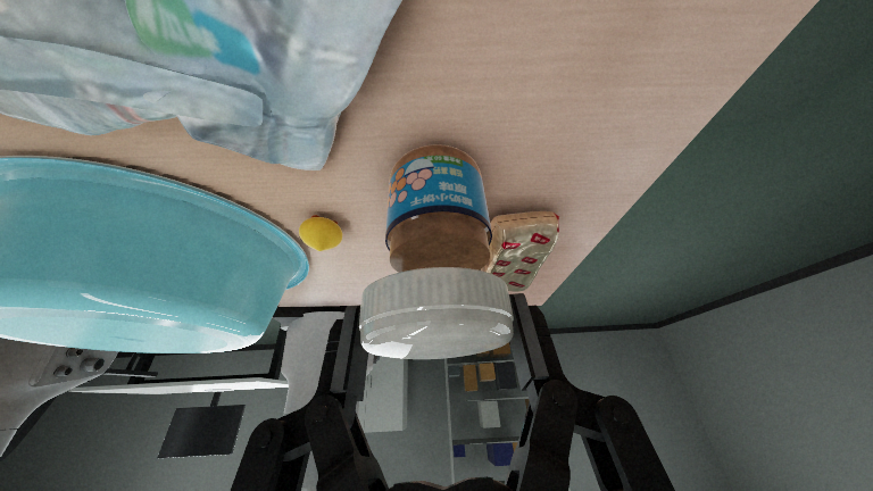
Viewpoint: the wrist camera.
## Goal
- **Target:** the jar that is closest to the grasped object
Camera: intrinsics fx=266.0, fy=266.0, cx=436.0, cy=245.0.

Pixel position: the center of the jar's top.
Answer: (439, 261)
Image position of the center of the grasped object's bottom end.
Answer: (435, 296)
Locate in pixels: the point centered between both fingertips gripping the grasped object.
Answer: (435, 306)
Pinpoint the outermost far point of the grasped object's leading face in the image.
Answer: (436, 315)
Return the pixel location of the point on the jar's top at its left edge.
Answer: (389, 264)
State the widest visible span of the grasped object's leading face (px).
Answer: 145 px
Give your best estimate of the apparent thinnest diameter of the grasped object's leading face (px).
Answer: 49 px
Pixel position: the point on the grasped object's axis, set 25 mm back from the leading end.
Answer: (438, 350)
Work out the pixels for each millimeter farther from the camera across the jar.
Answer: 0.7
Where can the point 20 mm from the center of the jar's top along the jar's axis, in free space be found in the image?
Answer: (441, 291)
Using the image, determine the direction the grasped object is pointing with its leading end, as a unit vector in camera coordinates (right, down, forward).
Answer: [-0.06, -0.87, 0.49]
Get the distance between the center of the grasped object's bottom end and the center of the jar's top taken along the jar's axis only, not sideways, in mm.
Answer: 30.5 mm
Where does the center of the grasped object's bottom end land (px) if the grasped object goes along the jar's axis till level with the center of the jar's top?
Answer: (432, 243)
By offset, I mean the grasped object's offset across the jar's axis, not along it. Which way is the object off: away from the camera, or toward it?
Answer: toward
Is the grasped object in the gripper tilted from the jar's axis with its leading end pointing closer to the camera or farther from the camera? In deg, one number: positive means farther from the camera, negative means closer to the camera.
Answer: -1
